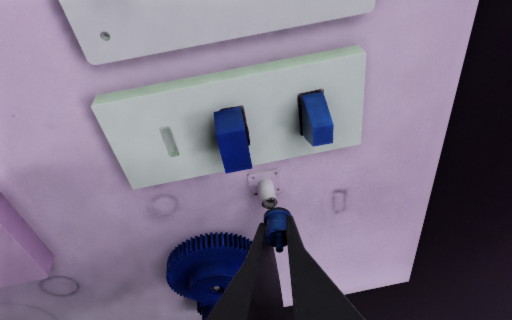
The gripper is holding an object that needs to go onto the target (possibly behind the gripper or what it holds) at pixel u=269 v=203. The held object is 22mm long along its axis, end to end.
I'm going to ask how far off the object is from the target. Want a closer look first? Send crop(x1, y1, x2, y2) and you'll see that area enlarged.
crop(240, 170, 340, 270)
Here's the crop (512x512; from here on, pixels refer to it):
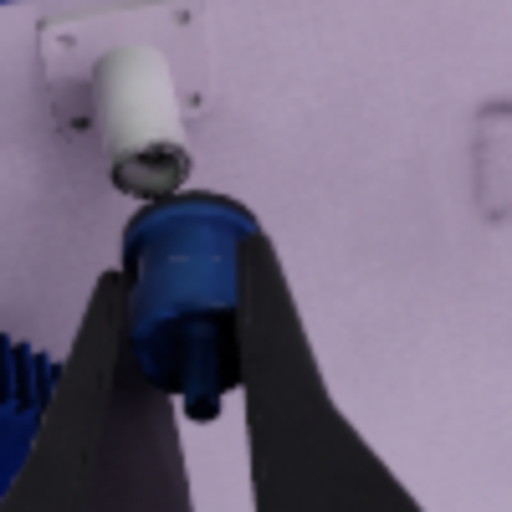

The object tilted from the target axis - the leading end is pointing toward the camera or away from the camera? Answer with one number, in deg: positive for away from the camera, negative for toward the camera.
5

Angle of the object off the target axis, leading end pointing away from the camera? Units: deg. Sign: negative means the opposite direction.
5

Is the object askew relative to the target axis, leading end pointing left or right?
Right

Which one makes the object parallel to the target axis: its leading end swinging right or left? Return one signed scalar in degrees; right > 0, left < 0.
-7

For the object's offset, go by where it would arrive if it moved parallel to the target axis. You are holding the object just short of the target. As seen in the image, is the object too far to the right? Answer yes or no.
Yes

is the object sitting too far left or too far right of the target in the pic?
too far right

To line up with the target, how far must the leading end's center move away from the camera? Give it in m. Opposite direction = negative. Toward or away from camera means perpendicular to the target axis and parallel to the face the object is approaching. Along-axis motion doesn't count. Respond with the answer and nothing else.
-0.0039

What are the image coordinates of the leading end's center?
(192, 239)

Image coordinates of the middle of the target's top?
(152, 172)

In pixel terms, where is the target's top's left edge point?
(111, 182)

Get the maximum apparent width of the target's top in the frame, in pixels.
84 px

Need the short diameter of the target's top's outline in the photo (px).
57 px

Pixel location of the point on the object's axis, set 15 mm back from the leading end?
(199, 353)

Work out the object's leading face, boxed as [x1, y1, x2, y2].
[120, 186, 263, 290]

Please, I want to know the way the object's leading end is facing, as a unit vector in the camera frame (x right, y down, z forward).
[0.01, -0.58, 0.82]

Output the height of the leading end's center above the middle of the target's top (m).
0.0065 m

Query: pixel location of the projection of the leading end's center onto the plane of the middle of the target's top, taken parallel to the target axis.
(180, 192)

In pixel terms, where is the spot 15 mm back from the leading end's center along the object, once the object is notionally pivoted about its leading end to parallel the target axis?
(221, 359)
